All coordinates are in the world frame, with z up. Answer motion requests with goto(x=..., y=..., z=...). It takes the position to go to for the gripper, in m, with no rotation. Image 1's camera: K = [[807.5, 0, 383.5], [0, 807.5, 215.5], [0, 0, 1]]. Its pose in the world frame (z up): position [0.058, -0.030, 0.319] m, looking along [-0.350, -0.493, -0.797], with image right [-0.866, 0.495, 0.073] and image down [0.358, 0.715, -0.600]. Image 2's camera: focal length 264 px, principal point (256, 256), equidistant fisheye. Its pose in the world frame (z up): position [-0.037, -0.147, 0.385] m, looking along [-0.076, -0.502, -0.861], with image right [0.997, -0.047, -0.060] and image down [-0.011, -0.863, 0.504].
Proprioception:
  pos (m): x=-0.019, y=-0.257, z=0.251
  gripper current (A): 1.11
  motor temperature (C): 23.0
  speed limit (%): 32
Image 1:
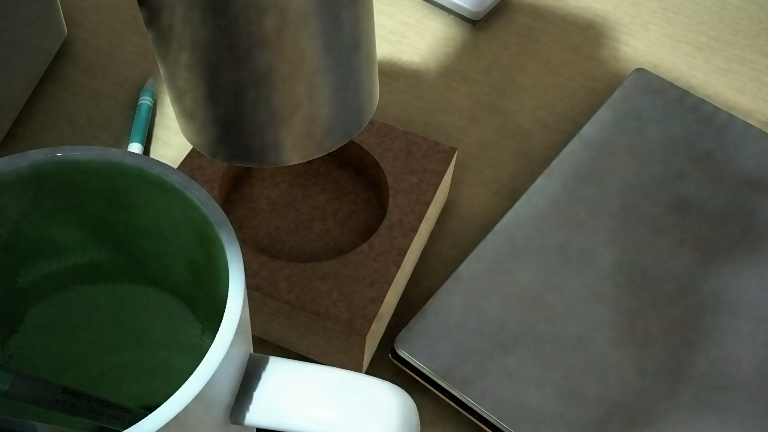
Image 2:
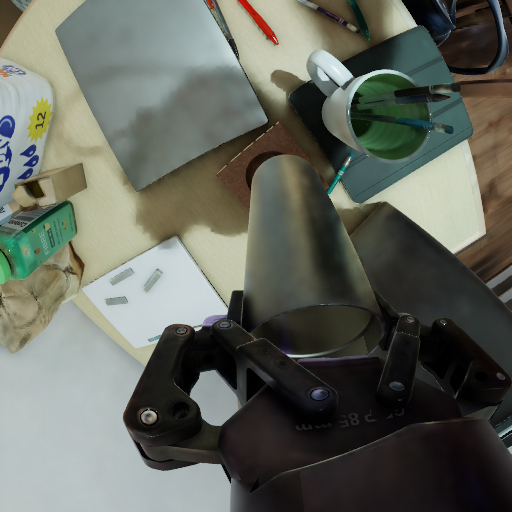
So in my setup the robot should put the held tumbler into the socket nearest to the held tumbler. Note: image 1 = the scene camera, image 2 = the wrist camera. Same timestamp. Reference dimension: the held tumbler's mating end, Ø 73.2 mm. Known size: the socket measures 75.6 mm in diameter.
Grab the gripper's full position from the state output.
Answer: x=-0.019, y=-0.257, z=0.251

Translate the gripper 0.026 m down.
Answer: goto(x=-0.019, y=-0.257, z=0.225)
